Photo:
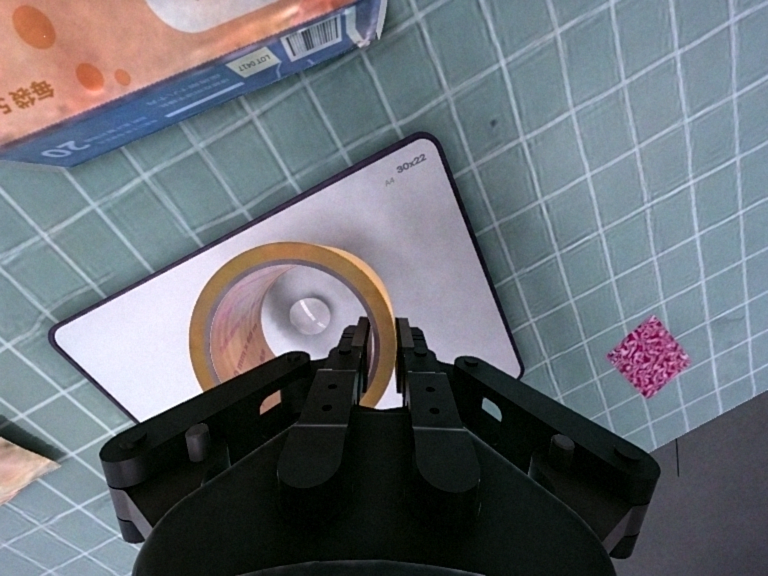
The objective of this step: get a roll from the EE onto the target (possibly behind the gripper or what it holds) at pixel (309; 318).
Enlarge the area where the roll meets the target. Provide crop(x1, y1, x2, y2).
crop(170, 160, 430, 420)
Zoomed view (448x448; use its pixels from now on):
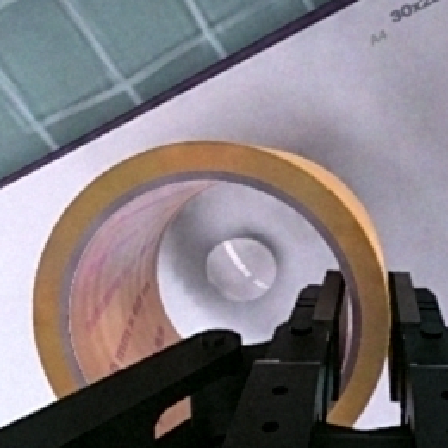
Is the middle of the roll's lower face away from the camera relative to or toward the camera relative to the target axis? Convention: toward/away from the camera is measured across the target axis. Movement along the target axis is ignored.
Toward
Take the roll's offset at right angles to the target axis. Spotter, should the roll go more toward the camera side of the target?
No
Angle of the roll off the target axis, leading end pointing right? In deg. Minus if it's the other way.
+11
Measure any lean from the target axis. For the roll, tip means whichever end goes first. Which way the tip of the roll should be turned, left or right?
It should be turned to the left.
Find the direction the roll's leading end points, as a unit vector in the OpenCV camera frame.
[0.00, -0.11, 0.99]
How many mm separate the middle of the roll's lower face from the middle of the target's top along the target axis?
20.3 mm
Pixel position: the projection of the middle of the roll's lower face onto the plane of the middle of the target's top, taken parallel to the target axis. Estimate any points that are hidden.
[261, 255]
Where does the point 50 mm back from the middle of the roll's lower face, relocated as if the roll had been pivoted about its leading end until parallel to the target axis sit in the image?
[243, 351]
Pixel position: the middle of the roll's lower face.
[257, 276]
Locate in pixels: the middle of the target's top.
[240, 272]
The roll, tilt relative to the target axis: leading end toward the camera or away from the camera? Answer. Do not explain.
Away
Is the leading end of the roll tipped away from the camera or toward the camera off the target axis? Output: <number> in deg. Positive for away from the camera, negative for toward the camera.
+10
